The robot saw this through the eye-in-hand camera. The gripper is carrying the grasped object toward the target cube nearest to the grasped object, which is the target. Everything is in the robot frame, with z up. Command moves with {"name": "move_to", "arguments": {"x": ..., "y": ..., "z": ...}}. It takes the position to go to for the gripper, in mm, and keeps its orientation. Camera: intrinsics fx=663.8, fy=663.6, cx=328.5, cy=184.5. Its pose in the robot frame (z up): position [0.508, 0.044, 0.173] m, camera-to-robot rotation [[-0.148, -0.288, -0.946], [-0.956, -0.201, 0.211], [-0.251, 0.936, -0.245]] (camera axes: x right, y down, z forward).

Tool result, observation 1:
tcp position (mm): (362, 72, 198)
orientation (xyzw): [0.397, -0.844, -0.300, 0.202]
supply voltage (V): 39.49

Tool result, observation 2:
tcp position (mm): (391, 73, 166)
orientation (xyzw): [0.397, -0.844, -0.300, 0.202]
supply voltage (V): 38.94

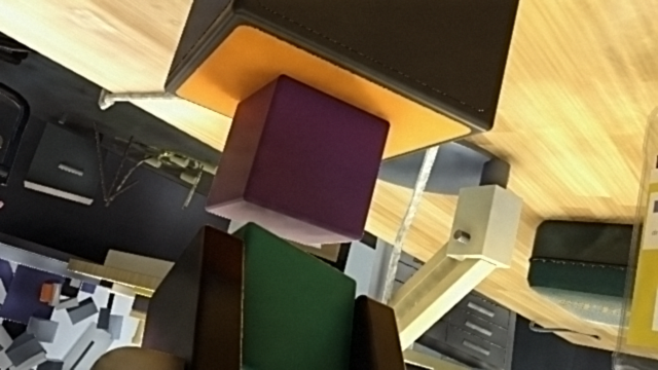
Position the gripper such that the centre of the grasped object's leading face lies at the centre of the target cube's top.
{"name": "move_to", "arguments": {"x": 387, "y": 74, "z": 155}}
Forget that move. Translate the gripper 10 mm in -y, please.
{"name": "move_to", "arguments": {"x": 391, "y": 63, "z": 166}}
